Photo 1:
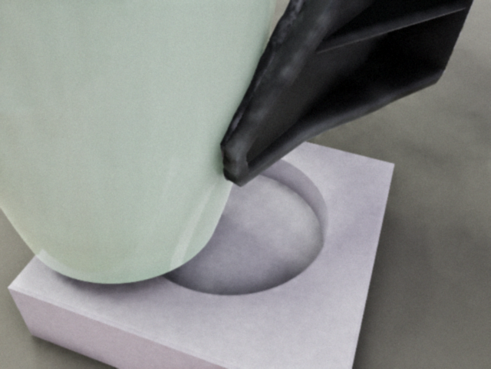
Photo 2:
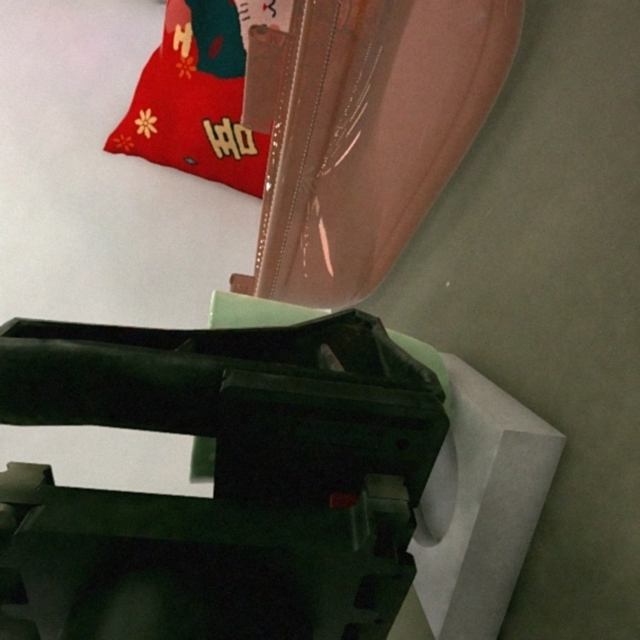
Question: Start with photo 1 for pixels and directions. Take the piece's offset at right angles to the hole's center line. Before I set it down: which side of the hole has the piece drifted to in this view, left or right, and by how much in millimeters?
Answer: Left, 31.5 millimeters

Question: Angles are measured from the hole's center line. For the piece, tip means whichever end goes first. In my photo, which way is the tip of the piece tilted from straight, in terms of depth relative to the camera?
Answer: Toward the camera

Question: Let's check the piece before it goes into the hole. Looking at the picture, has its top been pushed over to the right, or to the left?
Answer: Right
